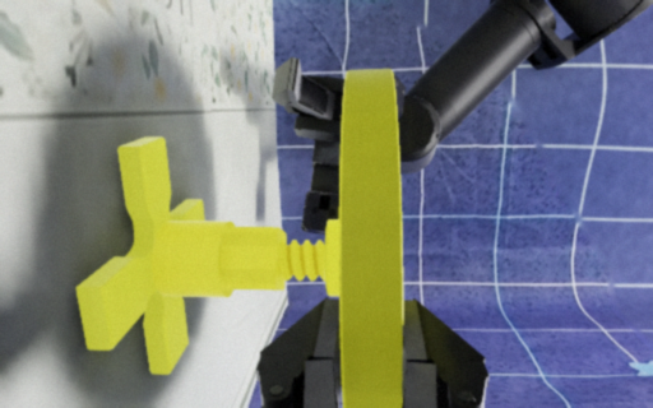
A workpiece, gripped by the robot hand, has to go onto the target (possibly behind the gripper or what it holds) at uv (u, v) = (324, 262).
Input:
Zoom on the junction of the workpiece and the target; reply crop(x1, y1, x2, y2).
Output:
crop(300, 180, 430, 310)
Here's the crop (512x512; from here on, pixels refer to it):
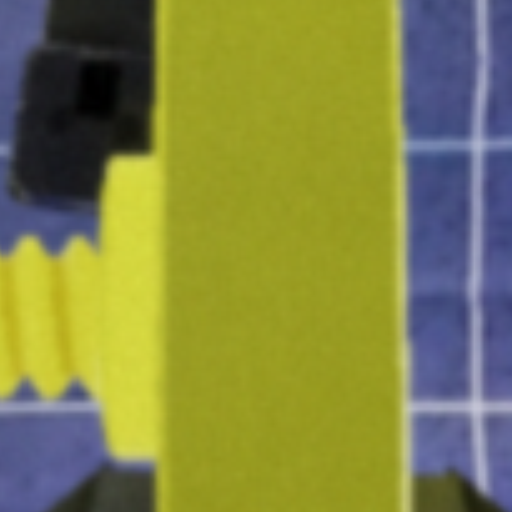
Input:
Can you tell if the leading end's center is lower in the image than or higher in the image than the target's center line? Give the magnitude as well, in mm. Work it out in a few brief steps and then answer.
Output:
Leading end at [112, 305], target at [99, 326]
Gap along the axis ≈ 1.7 mm
Pushed straight on, it lands at [100, 305]
Its miss has a component of 21.0 px up in the image
Scale that way ≈ 7.37 px/mm
Offset = 21.0 / 7.37 = 2.8 mm
Final answer: higher, 2.8 mm
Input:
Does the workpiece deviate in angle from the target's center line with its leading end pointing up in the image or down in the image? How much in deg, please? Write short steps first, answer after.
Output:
Leading end at [112, 305]
30 mm back along its center line: [333, 305]
If it were straight, that would be at [333, 308]
The difference has a component of 3.3 px up in the image
At about 7.42 px/mm, that's 3.3 / 7.42 = 0.4 mm
Its back end leans asin(0.4 / 30) = 1° that way, so its leading end points down in the image
Final answer: down, 1°
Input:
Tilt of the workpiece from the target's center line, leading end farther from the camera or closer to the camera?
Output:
farther
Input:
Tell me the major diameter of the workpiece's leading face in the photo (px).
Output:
302 px
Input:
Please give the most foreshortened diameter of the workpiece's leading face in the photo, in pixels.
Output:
29 px
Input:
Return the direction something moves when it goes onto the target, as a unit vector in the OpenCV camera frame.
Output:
[-1.00, -0.01, 0.07]
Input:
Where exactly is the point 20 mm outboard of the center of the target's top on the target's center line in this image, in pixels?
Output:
[246, 328]
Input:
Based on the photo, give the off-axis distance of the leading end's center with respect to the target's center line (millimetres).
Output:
3.4 mm
